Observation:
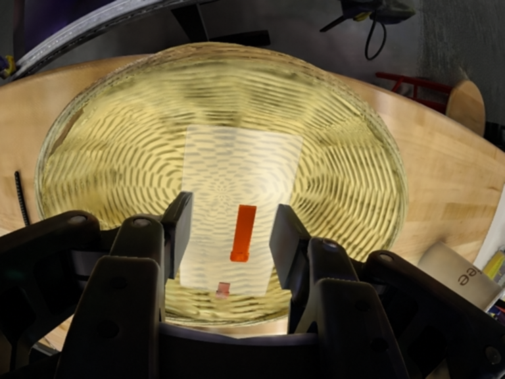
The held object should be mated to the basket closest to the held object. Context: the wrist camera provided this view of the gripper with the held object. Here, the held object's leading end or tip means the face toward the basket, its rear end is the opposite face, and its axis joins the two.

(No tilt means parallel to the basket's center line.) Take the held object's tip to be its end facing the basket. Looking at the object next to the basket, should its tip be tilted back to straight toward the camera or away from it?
Its tip should be tilted back toward the camera.
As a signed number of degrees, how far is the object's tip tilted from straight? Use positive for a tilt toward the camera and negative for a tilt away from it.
-5°
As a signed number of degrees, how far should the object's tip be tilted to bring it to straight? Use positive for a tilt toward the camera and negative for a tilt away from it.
+5°
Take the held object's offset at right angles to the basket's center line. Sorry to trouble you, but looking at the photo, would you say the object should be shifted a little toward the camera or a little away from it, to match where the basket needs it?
away
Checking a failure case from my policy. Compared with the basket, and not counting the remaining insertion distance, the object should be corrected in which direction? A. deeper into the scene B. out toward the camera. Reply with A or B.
A
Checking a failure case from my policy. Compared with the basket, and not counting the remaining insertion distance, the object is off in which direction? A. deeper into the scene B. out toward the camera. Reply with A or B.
B
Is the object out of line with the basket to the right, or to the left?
right
